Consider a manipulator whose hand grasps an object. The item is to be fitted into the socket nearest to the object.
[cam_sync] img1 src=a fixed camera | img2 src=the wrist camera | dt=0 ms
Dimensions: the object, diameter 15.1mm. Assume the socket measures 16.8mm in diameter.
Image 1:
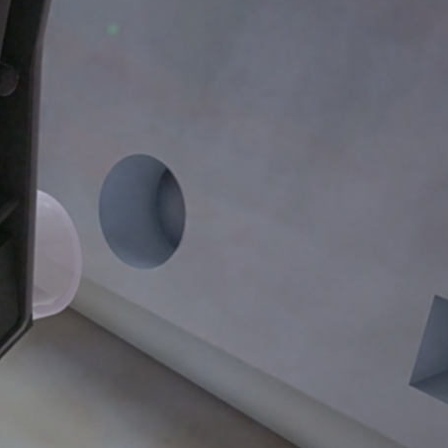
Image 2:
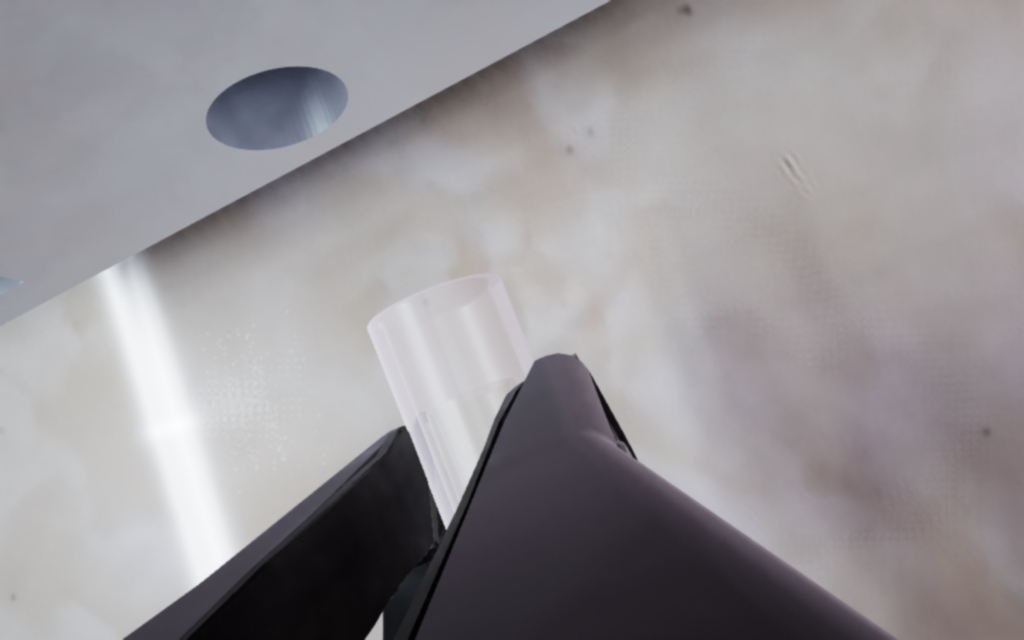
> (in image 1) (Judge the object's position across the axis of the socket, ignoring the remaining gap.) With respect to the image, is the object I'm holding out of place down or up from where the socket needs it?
down
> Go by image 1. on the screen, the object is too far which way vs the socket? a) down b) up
a
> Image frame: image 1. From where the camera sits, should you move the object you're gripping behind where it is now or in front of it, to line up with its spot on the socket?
Behind
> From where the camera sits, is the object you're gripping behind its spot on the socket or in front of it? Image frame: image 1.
In front
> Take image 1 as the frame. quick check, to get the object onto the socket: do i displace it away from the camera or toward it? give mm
away from the camera, 9 mm
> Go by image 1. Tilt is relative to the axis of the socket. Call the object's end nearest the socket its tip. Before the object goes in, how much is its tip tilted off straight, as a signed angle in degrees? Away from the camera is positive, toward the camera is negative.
-2°
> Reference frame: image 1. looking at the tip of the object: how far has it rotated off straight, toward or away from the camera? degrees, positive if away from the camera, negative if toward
-2°
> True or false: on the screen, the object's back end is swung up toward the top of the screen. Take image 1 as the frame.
False
